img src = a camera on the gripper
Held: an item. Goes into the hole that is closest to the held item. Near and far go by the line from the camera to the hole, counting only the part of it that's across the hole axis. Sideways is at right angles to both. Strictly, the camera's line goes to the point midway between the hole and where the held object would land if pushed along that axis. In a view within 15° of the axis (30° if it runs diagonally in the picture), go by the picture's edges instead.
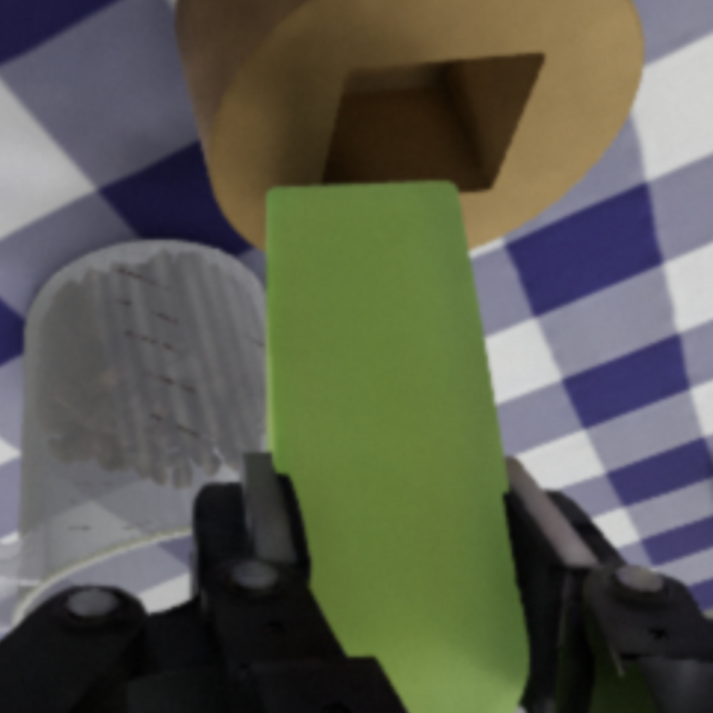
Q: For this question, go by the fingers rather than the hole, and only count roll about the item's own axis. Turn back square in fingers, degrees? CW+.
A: +5°
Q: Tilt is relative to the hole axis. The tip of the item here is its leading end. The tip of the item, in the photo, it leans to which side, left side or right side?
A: right
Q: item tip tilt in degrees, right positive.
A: 10
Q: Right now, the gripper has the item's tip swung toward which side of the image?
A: Right
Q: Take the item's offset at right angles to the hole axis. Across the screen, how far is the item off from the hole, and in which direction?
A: 18.3 mm to the left
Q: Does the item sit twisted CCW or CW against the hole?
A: It sits twisted 6° CCW.
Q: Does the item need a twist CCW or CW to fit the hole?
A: It needs a 6° twist CW.
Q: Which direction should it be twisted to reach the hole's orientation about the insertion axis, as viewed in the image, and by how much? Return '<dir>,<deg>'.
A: clockwise,6
